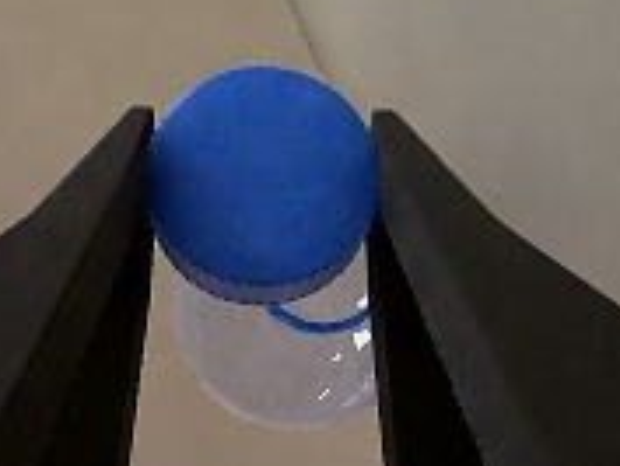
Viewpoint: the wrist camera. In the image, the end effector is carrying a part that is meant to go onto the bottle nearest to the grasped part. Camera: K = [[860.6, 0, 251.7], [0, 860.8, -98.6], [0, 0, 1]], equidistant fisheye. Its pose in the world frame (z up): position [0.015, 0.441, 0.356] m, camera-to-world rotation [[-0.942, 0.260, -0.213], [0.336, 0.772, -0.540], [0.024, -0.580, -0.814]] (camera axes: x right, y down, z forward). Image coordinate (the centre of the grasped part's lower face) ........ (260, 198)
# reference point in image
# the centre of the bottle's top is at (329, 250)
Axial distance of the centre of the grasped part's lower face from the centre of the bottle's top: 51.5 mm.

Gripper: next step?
Shift the part 14.9 mm right and 3.8 mm toward the top of the picture. Then guide it straight on.
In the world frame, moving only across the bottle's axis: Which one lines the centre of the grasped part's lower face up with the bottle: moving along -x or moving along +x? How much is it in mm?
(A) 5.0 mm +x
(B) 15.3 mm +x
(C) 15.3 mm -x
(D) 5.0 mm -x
C
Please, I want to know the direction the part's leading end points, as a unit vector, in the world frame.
[-0.01, 0.00, -1.00]
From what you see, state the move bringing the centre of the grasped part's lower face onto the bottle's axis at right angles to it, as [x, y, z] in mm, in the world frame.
[-15.3, 1.4, 0.0]
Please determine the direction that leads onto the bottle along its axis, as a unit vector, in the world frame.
[0.00, 0.00, -1.00]
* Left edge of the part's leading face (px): (149, 196)
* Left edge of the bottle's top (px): (261, 251)
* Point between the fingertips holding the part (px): (261, 143)
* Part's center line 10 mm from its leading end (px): (262, 176)
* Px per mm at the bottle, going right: 5.2
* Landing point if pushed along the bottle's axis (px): (251, 270)
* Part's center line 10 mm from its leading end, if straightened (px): (263, 176)
